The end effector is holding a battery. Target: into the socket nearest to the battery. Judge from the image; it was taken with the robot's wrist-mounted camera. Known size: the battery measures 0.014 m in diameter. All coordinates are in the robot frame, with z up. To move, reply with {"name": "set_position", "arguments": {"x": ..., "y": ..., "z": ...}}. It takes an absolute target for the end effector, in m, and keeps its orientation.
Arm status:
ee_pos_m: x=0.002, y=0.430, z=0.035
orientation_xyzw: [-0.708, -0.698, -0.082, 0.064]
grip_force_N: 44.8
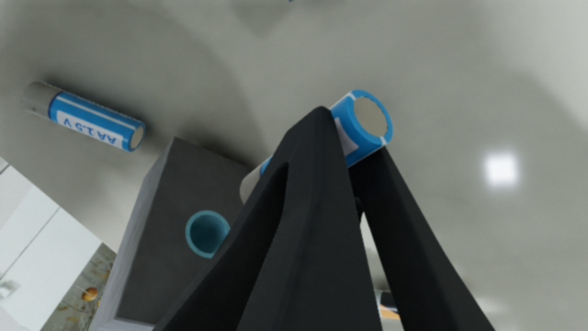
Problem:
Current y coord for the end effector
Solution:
0.430 m

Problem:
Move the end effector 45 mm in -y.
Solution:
{"name": "set_position", "arguments": {"x": 0.002, "y": 0.385, "z": 0.035}}
